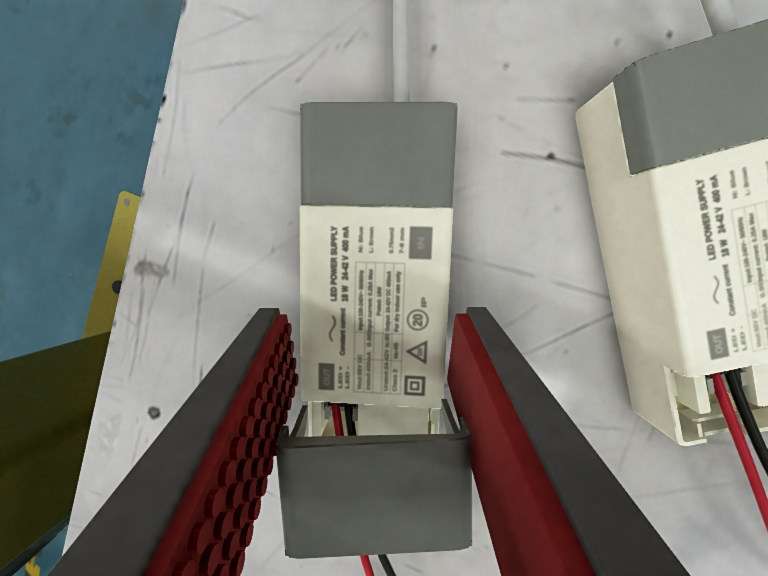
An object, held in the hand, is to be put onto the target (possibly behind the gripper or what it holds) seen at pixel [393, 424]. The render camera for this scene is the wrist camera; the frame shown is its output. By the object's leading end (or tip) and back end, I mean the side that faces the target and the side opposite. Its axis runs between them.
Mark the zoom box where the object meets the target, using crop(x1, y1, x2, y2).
crop(250, 320, 490, 560)
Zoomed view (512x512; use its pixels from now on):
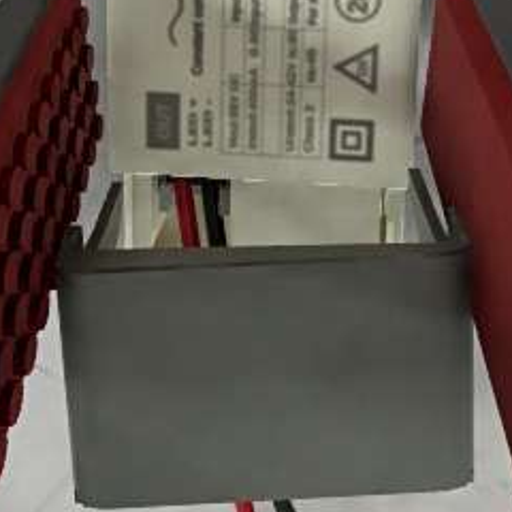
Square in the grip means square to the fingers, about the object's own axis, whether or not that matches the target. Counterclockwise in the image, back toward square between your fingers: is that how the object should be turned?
No
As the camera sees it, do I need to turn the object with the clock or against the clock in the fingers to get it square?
with
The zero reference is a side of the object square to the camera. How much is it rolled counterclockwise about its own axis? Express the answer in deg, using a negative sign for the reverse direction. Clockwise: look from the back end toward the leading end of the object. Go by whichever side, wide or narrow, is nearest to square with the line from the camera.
3
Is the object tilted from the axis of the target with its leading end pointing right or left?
Left
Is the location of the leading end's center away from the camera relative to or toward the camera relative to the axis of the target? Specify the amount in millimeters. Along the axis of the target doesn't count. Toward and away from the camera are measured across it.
Toward, 0.2 mm
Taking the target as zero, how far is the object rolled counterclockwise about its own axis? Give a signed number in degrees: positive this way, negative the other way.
3
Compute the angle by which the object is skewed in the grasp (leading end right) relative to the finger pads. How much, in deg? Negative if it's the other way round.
0
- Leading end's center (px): [270, 262]
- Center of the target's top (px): [305, 222]
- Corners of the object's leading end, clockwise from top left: [111, 182], [419, 167], [422, 339], [125, 354]
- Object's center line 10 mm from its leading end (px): [269, 320]
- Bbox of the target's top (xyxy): [229, 172, 383, 272]
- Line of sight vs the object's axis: 33 degrees
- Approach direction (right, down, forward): [0.07, -0.12, 0.99]
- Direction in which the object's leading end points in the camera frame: [-0.02, -0.13, 0.99]
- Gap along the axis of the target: 10.1 mm
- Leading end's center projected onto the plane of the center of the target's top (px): [277, 217]
